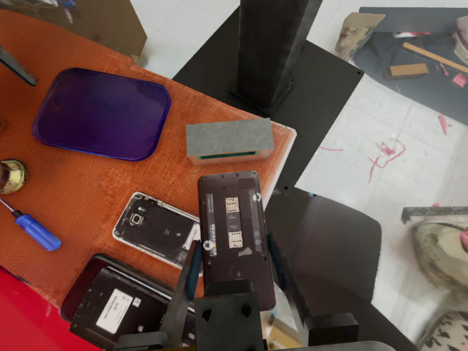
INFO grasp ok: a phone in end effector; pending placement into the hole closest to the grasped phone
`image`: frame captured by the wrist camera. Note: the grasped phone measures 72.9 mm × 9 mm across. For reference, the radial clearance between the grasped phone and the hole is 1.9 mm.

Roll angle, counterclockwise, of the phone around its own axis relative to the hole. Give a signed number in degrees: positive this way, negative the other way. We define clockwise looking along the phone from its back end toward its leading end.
+2

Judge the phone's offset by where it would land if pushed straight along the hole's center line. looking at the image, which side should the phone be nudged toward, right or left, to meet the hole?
right

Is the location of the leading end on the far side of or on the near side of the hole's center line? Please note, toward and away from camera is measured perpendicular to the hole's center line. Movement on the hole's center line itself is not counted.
Near side

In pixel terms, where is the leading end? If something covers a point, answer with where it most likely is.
x=227, y=173

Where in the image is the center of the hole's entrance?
x=227, y=155

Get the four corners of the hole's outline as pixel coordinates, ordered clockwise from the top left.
x=199, y=156, x=256, y=151, x=254, y=154, x=200, y=159

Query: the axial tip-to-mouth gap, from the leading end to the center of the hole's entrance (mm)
30.8

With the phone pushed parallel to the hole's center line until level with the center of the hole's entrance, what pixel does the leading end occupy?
x=225, y=149

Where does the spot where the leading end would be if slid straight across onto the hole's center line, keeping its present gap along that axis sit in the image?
x=230, y=177
